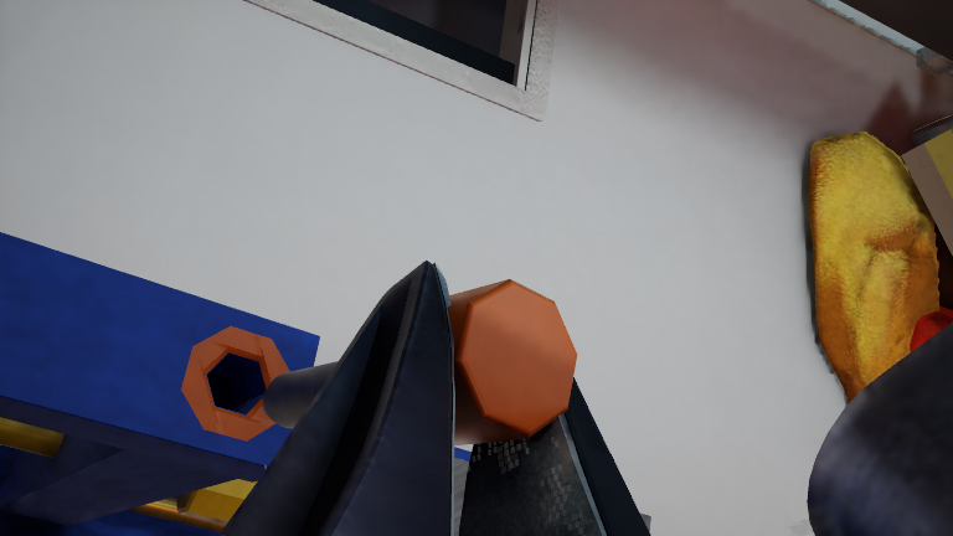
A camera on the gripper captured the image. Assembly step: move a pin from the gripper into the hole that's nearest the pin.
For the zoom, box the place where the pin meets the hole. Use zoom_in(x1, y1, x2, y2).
zoom_in(130, 306, 360, 536)
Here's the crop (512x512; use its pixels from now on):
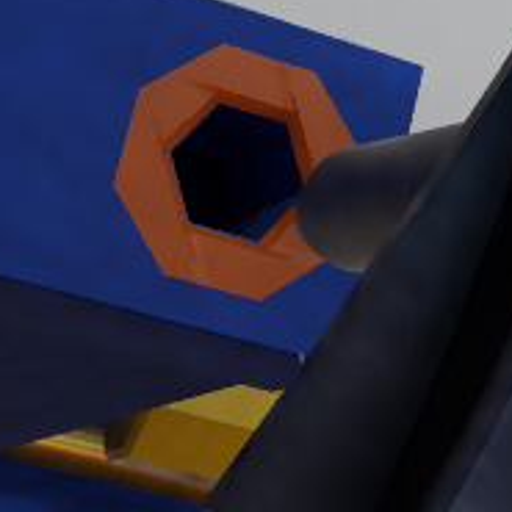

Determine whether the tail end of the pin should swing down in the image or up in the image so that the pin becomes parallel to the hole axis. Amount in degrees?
Up, 6°

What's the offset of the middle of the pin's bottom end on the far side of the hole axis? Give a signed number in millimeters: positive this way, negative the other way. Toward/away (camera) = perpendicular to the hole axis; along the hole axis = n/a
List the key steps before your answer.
Leading end at (328, 215), hole at (241, 171)
Gap along the axis ≈ 26.1 mm
Pushed straight in, it lands at (225, 257)
Its miss has a component of 49.9 px towards the camera
Scale that way ≈ 10.64 px/mm
Offset = 49.9 / 10.64 = 4.7 mm
Answer: -4.7

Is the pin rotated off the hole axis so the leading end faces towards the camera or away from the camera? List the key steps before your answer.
If it were straight, the pin would be seen about 22° from end-on
It's seen about 28° from end-on
Its tail end leans 28 - 22 = 6° away from the camera, so its leading end points towards the camera
Answer: Towards
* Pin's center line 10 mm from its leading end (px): (388, 203)
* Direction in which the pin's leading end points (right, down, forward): [-0.61, 0.18, 0.77]
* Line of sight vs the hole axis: 21°
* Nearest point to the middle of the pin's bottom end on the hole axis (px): (344, 120)
